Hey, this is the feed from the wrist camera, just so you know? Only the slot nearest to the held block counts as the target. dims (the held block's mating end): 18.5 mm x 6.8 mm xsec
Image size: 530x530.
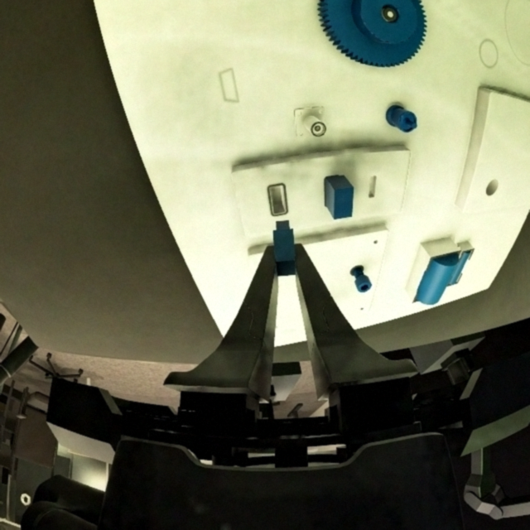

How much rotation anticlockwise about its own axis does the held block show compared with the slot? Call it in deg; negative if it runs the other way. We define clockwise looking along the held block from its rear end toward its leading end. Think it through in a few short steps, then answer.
Across its leading end, its midline runs from (277, 235) to (290, 234)
Matched to the slot, that would run from (277, 235) to (290, 234)
So it's rolled about 0°
Final answer: 0
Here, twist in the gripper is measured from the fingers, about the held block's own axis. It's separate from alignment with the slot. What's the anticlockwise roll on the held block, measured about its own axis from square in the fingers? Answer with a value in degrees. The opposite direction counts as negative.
1
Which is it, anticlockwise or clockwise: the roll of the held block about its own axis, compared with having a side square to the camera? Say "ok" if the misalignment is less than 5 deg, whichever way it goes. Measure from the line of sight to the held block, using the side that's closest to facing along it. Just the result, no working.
ok
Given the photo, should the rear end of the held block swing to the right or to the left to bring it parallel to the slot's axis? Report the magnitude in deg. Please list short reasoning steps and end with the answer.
Leading end at (284, 234)
20 mm back along its center line: (285, 260)
If it were straight, that would be at (291, 260)
The difference has a component of 5.5 px to the left
At about 2.09 px/mm, that's 5.5 / 2.09 = 2.6 mm
Its rear end leans asin(2.6 / 20) = 7° that way, so its leading end points to the right
Final answer: Right, 7 deg
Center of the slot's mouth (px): (278, 200)
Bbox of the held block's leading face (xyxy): [275, 219, 291, 248]
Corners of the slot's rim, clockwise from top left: (270, 187), (282, 185), (285, 212), (273, 214)
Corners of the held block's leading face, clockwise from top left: (275, 221), (288, 219), (291, 247), (279, 248)
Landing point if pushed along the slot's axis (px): (274, 204)
